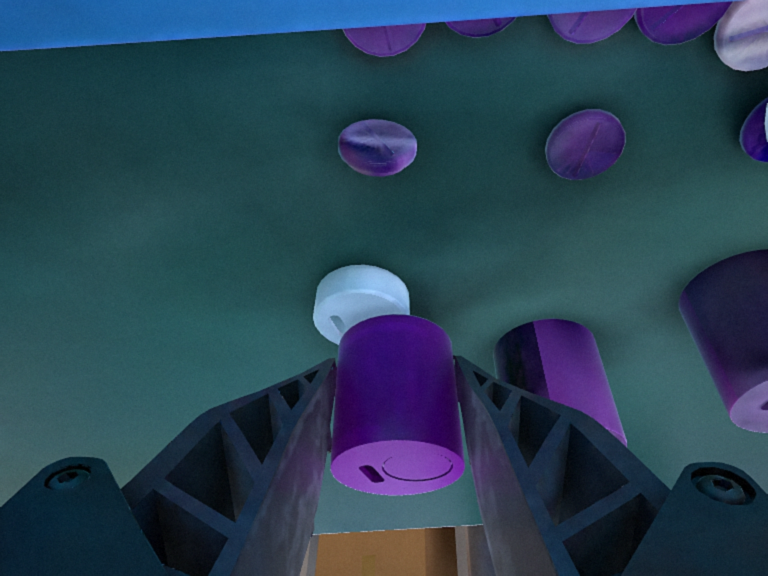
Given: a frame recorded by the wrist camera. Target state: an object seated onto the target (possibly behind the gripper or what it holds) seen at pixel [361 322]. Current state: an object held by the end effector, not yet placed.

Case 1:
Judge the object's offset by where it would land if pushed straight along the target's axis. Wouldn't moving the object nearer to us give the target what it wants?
Yes
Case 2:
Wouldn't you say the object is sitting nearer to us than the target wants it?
No
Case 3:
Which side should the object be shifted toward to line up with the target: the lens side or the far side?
the lens side
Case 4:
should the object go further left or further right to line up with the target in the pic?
further left
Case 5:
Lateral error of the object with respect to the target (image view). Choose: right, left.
Right
